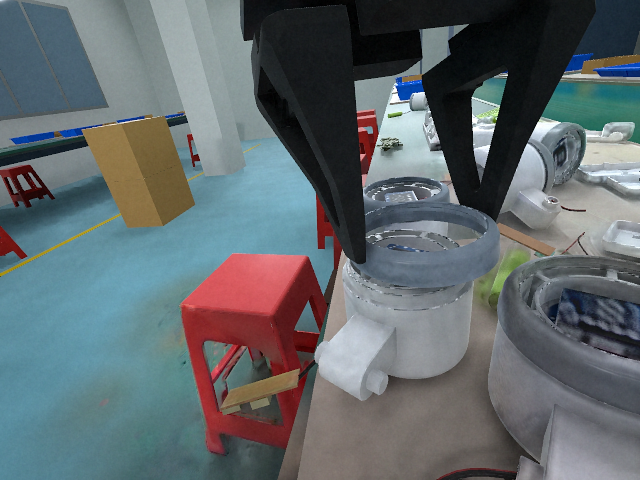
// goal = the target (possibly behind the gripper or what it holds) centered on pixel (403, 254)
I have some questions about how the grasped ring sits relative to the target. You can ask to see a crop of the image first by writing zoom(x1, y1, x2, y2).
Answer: zoom(300, 90, 630, 420)
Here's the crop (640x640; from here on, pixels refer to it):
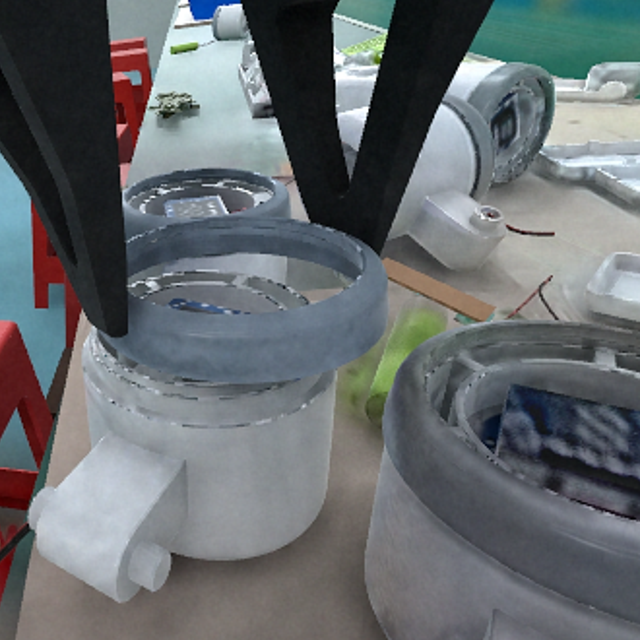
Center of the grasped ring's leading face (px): (230, 304)
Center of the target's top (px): (201, 318)
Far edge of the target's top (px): (203, 269)
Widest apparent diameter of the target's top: 234 px
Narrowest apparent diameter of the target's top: 116 px
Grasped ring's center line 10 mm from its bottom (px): (230, 263)
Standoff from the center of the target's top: 5.3 mm
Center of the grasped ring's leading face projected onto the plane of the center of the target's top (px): (230, 325)

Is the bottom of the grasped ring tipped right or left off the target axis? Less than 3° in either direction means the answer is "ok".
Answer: ok

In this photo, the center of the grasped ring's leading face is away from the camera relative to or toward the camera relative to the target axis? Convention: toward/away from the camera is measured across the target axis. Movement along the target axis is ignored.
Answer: Toward

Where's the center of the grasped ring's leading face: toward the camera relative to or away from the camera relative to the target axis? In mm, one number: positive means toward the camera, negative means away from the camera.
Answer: 3.0
